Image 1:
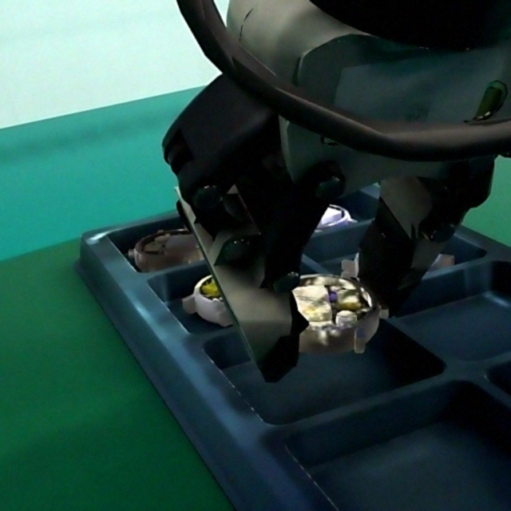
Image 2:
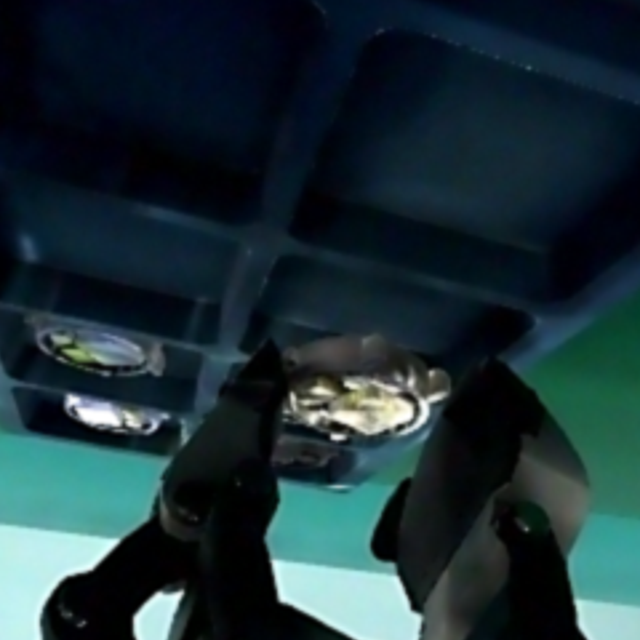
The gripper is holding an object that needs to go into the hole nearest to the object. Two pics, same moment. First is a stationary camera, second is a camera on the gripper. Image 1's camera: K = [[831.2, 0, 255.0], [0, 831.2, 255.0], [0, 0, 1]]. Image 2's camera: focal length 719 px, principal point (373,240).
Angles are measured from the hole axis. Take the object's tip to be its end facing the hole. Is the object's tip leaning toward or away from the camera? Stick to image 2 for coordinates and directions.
It's leaning away from the camera.

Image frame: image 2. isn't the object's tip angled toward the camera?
no

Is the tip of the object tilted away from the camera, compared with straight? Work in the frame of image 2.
Yes

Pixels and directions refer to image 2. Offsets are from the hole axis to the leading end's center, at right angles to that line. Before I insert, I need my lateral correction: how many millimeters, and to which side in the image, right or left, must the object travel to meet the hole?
2.7 mm, right

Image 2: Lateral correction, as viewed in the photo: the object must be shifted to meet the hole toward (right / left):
Right
